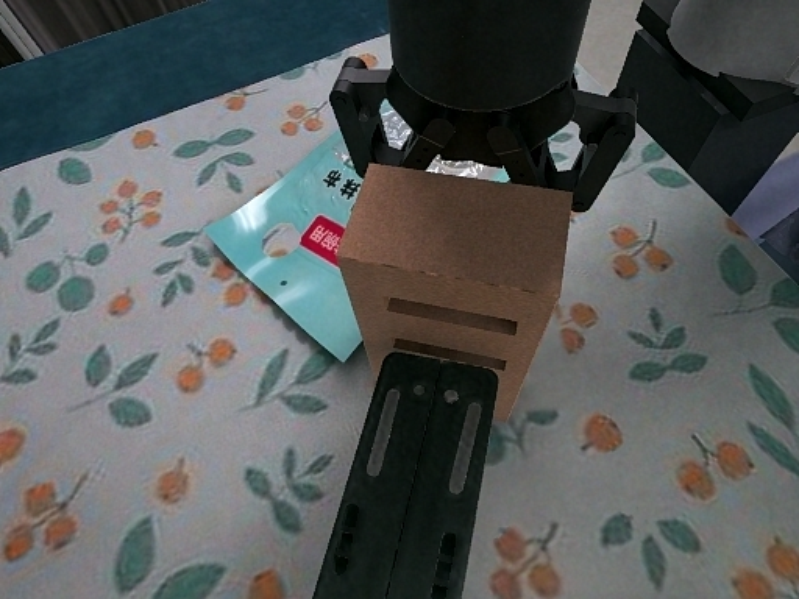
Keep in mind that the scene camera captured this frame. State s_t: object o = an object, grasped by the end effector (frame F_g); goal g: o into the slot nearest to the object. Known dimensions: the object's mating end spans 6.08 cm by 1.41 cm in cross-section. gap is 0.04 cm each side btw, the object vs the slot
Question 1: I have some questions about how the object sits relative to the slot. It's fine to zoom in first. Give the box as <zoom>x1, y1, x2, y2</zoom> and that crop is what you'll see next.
<zoom>290, 229, 660, 599</zoom>
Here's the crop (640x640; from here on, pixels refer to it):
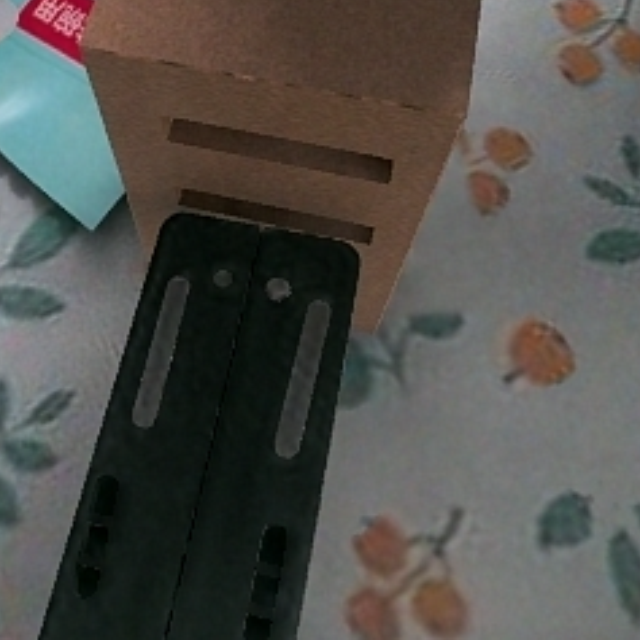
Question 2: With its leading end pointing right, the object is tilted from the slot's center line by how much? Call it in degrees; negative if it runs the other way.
0
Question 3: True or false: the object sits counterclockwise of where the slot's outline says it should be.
True.
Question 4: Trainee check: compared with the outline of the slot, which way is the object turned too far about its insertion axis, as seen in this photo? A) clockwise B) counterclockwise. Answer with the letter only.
B
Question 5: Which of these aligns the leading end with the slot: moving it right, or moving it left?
right
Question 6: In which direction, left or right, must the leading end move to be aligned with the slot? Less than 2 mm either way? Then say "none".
none
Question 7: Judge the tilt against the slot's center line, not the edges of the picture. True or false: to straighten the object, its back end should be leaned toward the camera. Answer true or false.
false
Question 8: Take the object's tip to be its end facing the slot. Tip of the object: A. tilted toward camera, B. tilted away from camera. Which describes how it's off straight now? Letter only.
B
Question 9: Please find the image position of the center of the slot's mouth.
(272, 215)
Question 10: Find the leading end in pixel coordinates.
(263, 235)
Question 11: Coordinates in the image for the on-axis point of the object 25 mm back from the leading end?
(245, 311)
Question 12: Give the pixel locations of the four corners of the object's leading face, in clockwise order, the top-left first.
(174, 209), (354, 242), (353, 260), (180, 228)
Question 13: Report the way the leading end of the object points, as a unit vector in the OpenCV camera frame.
[0.25, -0.84, 0.48]
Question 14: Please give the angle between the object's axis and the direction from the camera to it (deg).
67
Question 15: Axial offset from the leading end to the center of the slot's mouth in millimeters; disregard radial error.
6.0 mm
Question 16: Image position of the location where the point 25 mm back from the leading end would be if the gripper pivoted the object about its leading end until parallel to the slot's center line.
(245, 312)
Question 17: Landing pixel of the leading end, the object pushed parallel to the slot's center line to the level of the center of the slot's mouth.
(267, 217)
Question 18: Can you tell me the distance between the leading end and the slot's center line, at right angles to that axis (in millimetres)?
2.6
